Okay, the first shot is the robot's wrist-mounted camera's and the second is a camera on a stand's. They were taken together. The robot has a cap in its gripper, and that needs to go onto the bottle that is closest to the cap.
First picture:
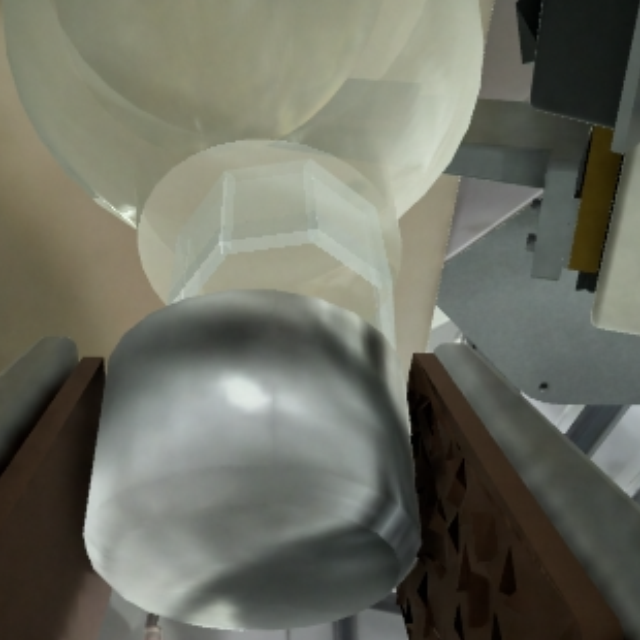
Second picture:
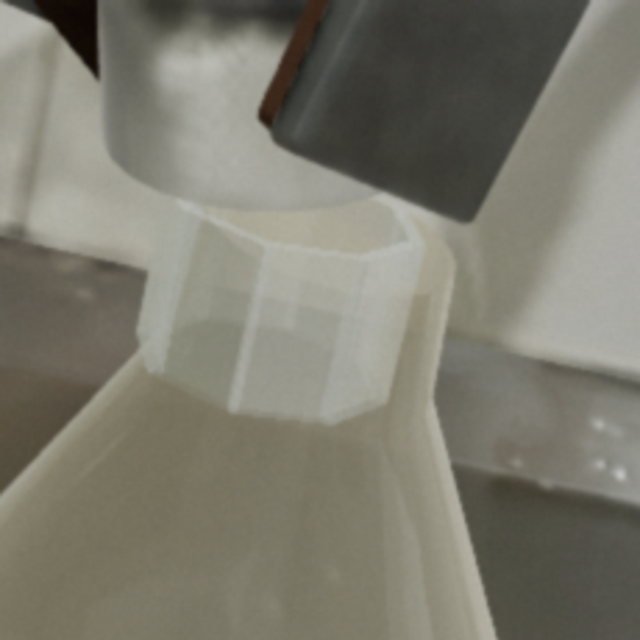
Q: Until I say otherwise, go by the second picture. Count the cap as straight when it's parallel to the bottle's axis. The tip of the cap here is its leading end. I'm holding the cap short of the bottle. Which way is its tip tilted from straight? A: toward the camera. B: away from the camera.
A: B
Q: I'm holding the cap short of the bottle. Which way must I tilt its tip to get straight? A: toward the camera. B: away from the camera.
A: A
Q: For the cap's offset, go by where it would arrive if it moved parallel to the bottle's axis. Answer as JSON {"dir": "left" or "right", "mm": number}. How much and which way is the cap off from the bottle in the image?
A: {"dir": "left", "mm": 4.1}
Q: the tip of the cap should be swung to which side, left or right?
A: left
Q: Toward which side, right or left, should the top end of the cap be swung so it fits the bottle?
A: right
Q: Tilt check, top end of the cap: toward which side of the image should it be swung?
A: Right
